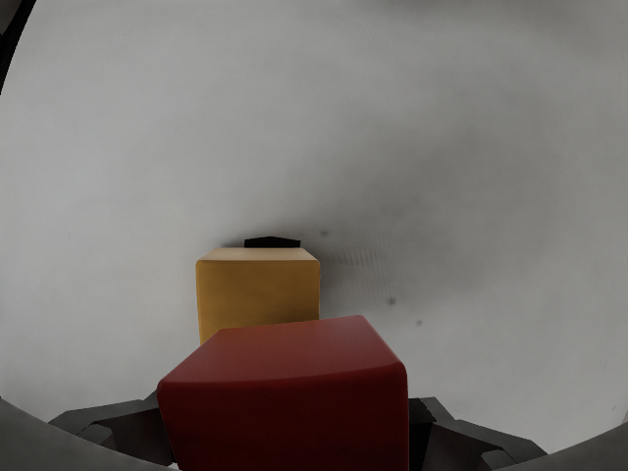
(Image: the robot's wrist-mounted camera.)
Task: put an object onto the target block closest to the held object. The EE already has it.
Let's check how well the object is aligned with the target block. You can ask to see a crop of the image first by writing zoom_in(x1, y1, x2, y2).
zoom_in(120, 151, 440, 471)
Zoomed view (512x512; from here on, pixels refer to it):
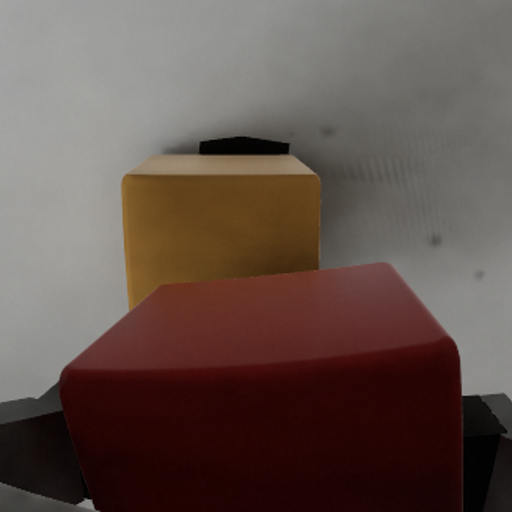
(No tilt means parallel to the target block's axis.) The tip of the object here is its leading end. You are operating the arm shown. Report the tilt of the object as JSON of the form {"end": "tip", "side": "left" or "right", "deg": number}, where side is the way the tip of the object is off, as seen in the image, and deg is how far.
{"end": "tip", "side": "right", "deg": 8}
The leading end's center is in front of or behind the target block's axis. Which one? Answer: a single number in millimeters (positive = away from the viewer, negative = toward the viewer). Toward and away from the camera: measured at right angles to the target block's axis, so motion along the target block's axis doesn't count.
16.9
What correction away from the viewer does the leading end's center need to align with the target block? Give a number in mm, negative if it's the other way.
-16.9
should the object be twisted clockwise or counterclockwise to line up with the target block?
clockwise
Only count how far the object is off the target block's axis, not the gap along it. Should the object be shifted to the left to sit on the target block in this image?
Yes
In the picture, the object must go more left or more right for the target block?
More left
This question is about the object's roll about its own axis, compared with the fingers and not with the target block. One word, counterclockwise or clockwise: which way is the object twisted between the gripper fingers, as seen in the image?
counterclockwise
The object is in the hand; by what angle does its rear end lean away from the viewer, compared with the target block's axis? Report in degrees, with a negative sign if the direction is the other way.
-7
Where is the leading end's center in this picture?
(287, 382)
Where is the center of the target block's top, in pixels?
(222, 273)
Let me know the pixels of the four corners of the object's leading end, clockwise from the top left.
(157, 282), (391, 258), (408, 460), (197, 478)
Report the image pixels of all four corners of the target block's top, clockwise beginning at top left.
(119, 174), (322, 174), (318, 356), (133, 360)
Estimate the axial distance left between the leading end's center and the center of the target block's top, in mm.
24.8 mm
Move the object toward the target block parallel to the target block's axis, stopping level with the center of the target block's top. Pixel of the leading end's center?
(275, 331)
